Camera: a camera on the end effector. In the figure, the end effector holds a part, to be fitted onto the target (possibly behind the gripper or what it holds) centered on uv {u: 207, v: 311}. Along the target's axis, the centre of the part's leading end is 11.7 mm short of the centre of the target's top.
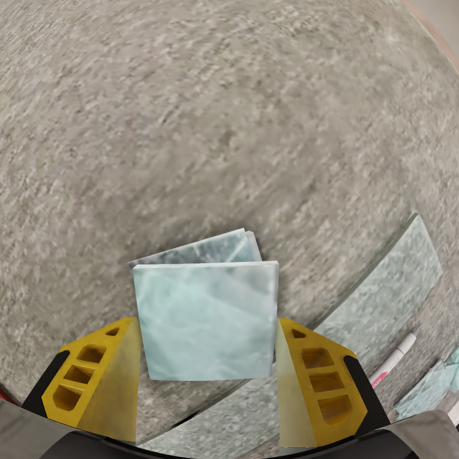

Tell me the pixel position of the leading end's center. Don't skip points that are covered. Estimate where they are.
(207, 326)

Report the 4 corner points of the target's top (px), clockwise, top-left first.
(126, 262), (248, 225), (280, 348), (174, 378)

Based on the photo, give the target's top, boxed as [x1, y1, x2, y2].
[126, 225, 280, 378]

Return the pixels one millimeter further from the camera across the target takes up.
1.7

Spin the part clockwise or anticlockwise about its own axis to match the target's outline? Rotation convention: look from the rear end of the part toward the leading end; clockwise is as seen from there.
Anticlockwise

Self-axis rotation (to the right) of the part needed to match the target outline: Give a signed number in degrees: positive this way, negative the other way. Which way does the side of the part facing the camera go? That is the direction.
-15

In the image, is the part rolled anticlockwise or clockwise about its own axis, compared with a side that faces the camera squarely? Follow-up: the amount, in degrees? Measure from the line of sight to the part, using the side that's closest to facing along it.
Anticlockwise, 11°

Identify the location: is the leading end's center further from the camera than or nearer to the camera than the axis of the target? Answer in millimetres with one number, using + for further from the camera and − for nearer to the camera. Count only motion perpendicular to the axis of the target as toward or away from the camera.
3.7

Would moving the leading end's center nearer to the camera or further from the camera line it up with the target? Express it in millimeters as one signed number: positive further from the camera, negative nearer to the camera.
-3.7

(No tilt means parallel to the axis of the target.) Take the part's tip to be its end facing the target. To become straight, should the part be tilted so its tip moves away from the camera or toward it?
It should be tilted so its tip moves away from the camera.

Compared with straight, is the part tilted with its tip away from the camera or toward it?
It's tilted with its tip toward the camera.

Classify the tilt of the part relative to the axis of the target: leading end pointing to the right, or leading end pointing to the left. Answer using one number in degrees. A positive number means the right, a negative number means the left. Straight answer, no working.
6

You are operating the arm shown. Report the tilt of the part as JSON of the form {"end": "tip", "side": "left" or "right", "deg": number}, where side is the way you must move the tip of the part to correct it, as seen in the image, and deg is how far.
{"end": "tip", "side": "left", "deg": 6}
